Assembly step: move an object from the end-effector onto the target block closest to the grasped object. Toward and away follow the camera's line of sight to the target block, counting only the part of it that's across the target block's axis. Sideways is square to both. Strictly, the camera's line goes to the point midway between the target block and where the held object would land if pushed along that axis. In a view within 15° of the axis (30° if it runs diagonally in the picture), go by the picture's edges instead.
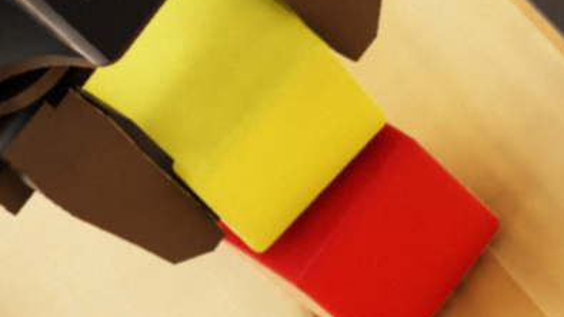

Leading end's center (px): (268, 137)
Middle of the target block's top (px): (301, 177)
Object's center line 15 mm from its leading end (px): (234, 99)
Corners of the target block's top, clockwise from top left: (304, 71), (412, 136), (298, 286), (193, 216)
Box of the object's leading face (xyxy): [147, 18, 392, 258]
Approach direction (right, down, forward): [0.56, 0.52, 0.65]
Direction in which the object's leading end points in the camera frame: [0.37, 0.42, 0.83]
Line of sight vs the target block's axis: 47 degrees
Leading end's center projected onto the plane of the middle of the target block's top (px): (289, 155)

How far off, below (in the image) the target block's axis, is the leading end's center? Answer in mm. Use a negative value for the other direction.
-1

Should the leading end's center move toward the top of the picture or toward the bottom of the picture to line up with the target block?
Down

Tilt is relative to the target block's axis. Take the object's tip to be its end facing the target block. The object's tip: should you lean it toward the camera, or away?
toward

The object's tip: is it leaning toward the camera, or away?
away

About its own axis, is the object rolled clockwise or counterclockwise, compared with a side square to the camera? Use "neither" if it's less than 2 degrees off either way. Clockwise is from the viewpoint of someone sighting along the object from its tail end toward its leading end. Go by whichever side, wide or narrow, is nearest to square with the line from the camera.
Counterclockwise

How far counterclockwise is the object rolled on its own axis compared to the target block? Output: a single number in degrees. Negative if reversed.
-6

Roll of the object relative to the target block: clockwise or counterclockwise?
Clockwise

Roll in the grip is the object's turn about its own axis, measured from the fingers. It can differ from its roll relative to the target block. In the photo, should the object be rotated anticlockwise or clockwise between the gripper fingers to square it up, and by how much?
It should be rotated 6° anticlockwise between the fingers.

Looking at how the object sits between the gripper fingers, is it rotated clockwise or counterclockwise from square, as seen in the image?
Clockwise

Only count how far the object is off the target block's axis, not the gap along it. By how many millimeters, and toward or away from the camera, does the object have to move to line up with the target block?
5 mm toward the camera.
